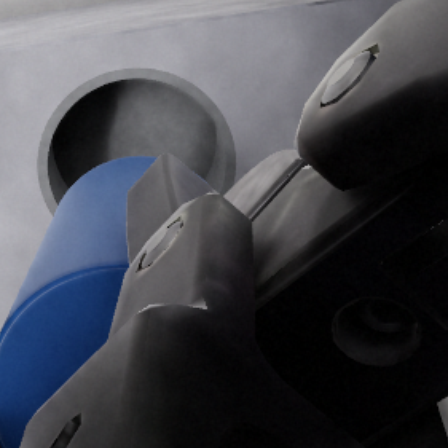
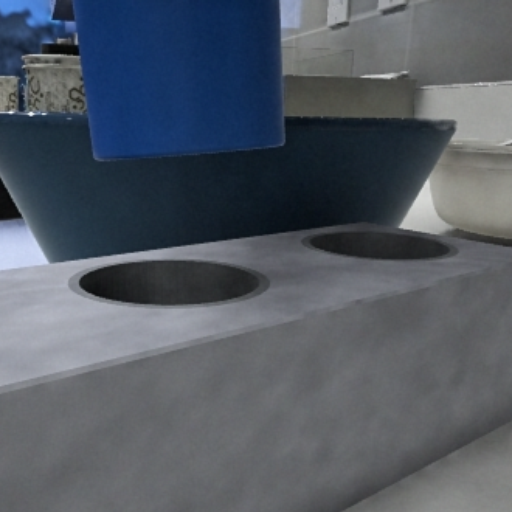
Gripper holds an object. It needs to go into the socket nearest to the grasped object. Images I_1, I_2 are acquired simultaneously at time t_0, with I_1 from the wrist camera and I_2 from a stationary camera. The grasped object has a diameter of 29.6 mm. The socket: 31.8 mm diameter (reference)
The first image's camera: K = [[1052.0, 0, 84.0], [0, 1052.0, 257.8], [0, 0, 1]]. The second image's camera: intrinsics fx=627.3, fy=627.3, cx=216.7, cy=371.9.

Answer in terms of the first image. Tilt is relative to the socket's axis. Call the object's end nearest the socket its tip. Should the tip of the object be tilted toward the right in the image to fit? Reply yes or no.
no
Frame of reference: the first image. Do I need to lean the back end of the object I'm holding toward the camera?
No.
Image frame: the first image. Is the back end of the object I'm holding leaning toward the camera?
Yes.
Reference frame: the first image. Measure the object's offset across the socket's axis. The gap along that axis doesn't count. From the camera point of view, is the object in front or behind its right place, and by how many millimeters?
Behind, 6.9 mm
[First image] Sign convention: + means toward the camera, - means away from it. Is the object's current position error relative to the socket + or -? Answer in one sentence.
The error is -.
